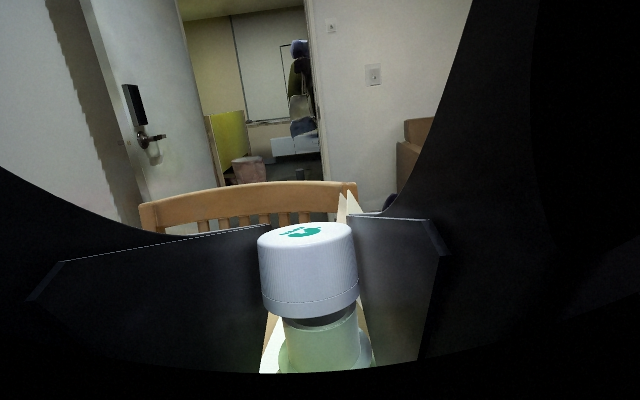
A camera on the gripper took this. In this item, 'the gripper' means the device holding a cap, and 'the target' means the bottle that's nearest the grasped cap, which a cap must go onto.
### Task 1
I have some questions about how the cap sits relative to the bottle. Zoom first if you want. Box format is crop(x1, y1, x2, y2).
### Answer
crop(200, 170, 400, 370)
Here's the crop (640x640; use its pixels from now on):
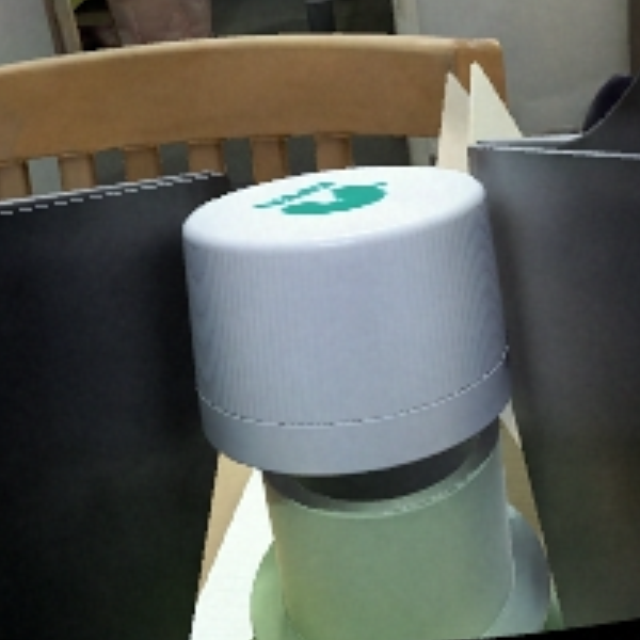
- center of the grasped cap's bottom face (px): (358, 396)
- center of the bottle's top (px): (378, 426)
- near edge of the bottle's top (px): (391, 514)
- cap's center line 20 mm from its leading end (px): (334, 203)
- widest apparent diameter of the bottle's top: 246 px
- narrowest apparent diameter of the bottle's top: 157 px
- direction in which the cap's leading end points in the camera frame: [0.12, 0.99, 0.12]
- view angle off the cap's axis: 66 deg
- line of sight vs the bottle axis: 53 deg
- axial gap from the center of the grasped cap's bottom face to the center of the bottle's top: 5.1 mm
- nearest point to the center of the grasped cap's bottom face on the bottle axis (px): (372, 385)
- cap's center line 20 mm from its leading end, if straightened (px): (332, 216)
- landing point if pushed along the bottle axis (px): (364, 438)

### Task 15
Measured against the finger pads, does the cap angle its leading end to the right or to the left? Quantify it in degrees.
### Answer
0 deg

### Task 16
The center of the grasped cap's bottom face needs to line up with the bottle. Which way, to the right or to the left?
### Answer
right

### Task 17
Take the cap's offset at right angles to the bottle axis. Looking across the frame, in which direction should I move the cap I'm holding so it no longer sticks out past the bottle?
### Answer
To the right.

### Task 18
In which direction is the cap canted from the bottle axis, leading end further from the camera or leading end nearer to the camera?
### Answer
nearer

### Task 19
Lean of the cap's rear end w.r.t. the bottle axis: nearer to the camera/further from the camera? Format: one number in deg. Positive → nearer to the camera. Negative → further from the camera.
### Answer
-11

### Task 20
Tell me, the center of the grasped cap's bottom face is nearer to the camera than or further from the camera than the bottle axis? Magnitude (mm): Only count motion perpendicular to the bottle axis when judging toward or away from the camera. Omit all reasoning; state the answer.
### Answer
nearer, 1.5 mm

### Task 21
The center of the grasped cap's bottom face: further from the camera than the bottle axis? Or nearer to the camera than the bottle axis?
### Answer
nearer
